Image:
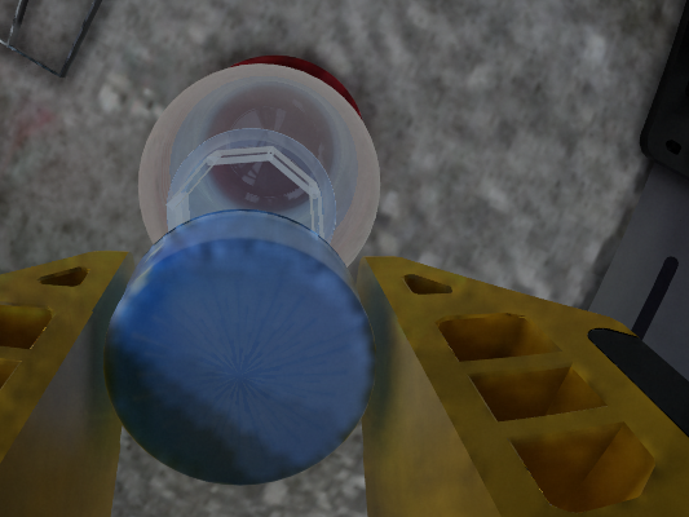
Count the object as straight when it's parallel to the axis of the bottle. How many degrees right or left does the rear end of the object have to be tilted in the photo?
3° left.
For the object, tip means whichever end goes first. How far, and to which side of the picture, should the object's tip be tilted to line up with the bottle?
3° to the right
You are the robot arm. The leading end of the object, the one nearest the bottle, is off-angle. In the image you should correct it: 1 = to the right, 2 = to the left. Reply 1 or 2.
1
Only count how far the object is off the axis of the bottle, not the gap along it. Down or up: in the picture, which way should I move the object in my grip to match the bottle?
up
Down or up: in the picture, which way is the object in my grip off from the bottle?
down
